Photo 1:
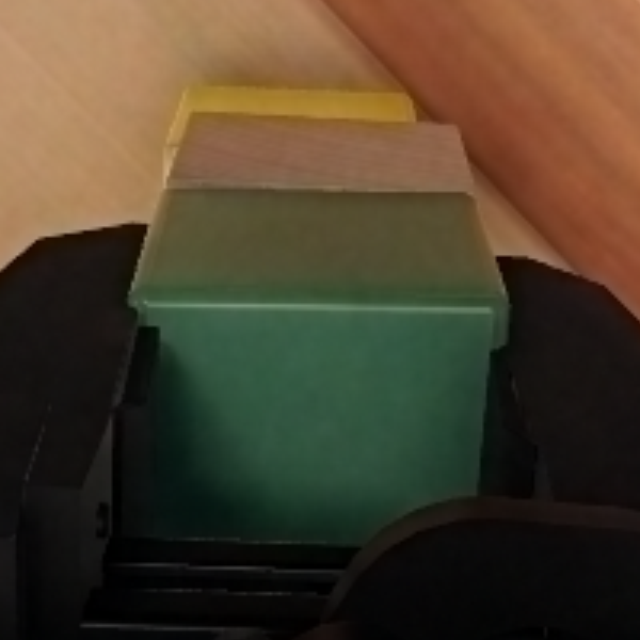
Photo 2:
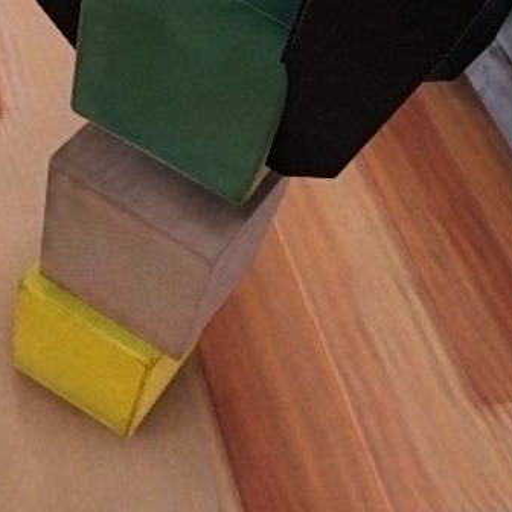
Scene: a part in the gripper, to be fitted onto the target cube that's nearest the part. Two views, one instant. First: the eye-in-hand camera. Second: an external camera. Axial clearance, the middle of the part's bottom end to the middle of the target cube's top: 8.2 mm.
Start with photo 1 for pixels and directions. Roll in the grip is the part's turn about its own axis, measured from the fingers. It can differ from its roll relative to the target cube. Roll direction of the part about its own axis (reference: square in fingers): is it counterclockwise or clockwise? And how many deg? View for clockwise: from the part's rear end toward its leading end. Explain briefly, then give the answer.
Across its leading end, its midline runs from [158, 335] to [471, 339]
Square in the fingers, that would run from [158, 330] to [471, 344]
So it's rolled about 2° counterclockwise
So: 2° counterclockwise
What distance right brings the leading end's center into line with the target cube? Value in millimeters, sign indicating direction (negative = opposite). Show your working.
Leading end at [316, 337], target cube at [315, 331]
Gap along the axis ≈ 8.2 mm
Pushed straight on, it lands at [316, 307]
Its miss has a component of 0.9 px right
Scale that way ≈ 10.36 px/mm
Offset = 0.9 / 10.36 = 0.1 mm
So: -0.1
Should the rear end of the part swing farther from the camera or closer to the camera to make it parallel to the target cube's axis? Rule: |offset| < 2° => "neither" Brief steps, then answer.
Leading end at [316, 337]
20 mm back along its center line: [316, 427]
If it were straight, that would be at [313, 425]
The difference has a component of 2.2 px farther from the camera
At about 11.39 px/mm, that's 2.2 / 11.39 = 0.2 mm
Its rear end leans asin(0.2 / 20) = 1° that way, so its leading end points closer to the camera
So: neither
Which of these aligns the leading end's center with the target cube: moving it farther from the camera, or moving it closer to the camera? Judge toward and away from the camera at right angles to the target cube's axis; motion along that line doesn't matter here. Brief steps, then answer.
Photo 1: leading end at [316, 337], target cube at [315, 331]
Photo 2: leading end at [200, 103], target cube at [181, 152]
Let g be the gap along the axis, d the offset away from photo 1's camera, and s the offset to the right in photo 1
s ≈ 0.1 mm
In photo 1 it looks 0.5 mm out along the axis: 0.35 g + 0.94 d = 0.5
In photo 2 it looks 7.5 mm out along the axis: 0.72 g - 0.66 d - 0.23 s = 7.5
Solving: g = 8.2 mm, d = -2.5 mm
So: farther
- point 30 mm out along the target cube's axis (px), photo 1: [311, 462]
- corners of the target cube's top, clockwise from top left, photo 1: [164, 179], [480, 196], [458, 475], [156, 462]
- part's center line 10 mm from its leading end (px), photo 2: [216, 49]
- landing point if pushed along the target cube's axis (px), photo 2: [189, 143]
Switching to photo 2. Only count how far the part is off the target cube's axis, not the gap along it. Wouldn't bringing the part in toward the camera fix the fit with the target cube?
Yes
